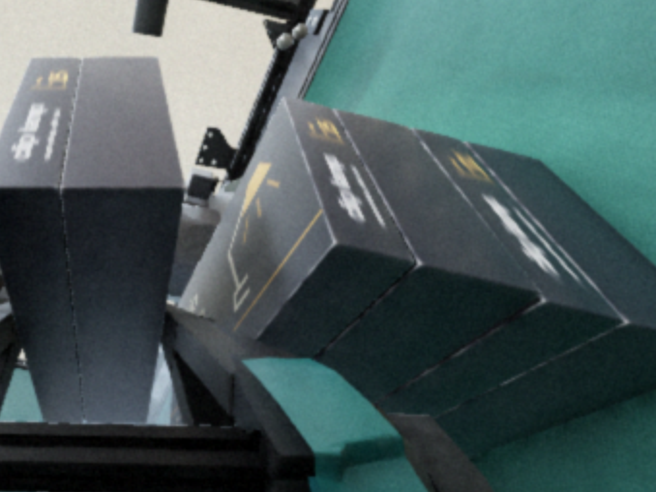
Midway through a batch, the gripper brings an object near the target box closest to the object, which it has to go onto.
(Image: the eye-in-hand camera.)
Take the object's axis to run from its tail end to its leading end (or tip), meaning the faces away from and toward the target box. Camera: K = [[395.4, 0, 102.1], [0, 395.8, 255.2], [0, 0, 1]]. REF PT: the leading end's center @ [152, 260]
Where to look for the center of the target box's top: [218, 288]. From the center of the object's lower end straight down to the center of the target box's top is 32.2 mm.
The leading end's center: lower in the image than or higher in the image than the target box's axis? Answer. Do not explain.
Higher
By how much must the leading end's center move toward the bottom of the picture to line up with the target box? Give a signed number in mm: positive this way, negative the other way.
5
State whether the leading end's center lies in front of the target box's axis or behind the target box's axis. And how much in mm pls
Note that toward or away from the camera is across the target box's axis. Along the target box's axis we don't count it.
Unclear from this view: probably between 6 mm in front and 7 mm behind. I'd look again from closer, or from another side.
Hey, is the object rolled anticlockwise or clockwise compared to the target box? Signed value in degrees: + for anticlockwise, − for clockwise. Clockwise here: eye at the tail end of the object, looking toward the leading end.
0
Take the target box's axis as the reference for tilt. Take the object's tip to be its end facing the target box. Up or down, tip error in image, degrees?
Up 14°
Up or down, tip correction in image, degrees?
Down 14°
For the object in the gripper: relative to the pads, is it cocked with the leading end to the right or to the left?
Right
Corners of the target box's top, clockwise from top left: [283, 94], [333, 241], [167, 445], [176, 306]
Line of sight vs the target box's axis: 74°
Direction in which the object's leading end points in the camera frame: [1.00, 0.01, -0.03]
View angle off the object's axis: 84°
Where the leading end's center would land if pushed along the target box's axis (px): [222, 278]
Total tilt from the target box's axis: 14°
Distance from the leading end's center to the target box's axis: 5 mm
